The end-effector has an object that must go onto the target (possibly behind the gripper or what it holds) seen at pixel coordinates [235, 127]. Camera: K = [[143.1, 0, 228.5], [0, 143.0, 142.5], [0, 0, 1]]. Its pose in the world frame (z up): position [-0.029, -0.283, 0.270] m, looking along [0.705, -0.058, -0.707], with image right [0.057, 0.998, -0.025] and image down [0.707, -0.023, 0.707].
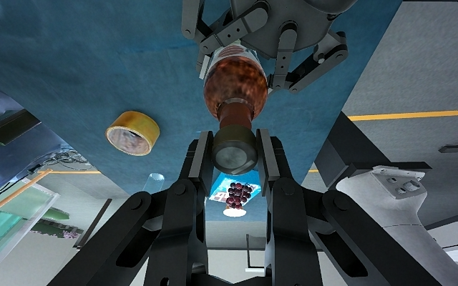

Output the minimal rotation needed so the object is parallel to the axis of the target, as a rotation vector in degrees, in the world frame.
[-1, 10, 0]
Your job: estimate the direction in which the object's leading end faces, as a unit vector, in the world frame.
[0.17, 0.01, -0.98]
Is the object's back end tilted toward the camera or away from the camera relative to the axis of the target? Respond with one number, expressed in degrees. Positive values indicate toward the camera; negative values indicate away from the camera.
10
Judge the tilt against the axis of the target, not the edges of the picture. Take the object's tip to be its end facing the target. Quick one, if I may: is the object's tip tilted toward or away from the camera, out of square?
Away
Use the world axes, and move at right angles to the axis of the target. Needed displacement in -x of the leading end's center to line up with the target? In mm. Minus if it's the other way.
2.5
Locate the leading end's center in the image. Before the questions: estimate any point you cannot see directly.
[234, 143]
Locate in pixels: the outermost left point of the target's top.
[219, 127]
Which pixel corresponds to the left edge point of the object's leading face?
[213, 143]
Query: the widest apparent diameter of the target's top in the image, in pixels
32 px
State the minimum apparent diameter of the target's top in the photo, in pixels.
25 px
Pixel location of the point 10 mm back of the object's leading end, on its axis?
[234, 152]
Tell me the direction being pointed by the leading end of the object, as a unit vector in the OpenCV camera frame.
[0.04, -0.57, 0.82]
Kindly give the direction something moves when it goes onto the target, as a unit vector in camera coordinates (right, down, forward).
[0.03, -0.71, 0.71]
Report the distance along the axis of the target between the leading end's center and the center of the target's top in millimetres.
14.7 mm
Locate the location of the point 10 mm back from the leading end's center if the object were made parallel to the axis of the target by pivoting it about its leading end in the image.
[234, 154]
